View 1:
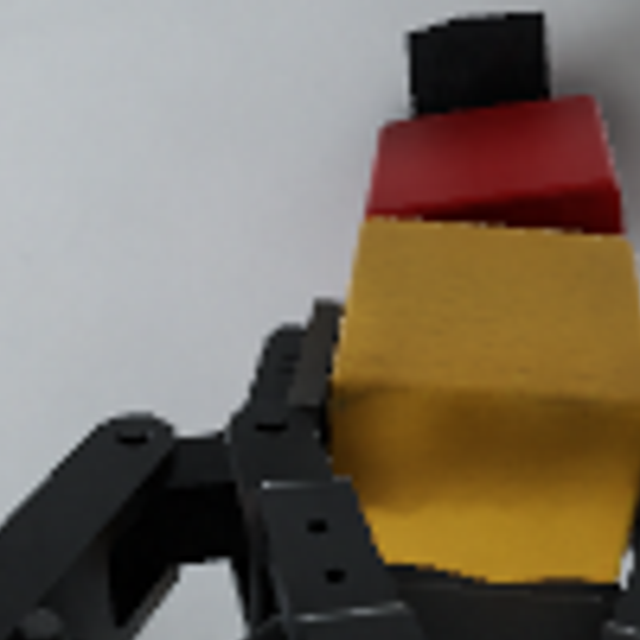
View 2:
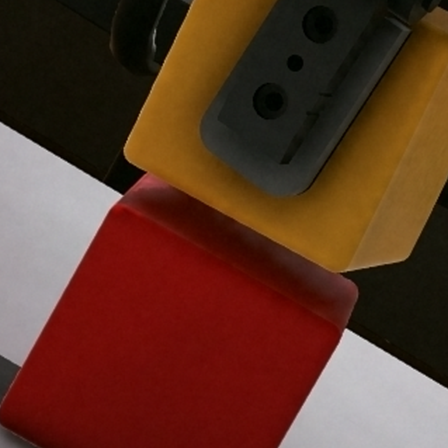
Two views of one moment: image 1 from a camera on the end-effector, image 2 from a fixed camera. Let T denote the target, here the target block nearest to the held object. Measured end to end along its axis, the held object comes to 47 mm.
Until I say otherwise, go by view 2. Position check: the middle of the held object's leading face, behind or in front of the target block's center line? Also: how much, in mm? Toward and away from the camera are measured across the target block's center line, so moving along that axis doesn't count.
behind, 3.9 mm
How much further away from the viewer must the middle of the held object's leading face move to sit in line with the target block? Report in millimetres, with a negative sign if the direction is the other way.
-3.9
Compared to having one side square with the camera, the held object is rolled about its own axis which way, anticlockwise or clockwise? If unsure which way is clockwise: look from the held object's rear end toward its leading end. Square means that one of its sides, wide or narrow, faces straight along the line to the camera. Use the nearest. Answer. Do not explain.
clockwise
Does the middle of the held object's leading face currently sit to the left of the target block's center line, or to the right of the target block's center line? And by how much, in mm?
right, 0.6 mm
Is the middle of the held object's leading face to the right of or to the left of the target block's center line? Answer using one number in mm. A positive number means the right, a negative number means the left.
0.6
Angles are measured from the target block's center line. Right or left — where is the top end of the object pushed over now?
It is pushed over to the left.
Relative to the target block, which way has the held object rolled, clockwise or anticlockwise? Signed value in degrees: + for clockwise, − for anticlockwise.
13
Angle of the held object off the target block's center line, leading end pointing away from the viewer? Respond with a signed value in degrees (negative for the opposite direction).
-1
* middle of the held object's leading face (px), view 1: (486, 332)
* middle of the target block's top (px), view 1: (507, 313)
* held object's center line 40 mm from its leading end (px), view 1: (483, 481)
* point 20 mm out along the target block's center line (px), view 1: (509, 373)
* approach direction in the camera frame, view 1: [0.09, -0.59, 0.80]
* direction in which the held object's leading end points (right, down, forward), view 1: [0.10, -0.65, 0.76]
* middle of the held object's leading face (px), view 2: (265, 213)
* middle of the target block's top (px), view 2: (244, 245)
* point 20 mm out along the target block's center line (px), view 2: (296, 152)
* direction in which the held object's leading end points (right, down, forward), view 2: [-0.43, 0.89, 0.16]
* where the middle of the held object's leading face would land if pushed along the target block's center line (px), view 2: (248, 242)
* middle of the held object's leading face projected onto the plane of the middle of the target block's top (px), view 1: (486, 313)
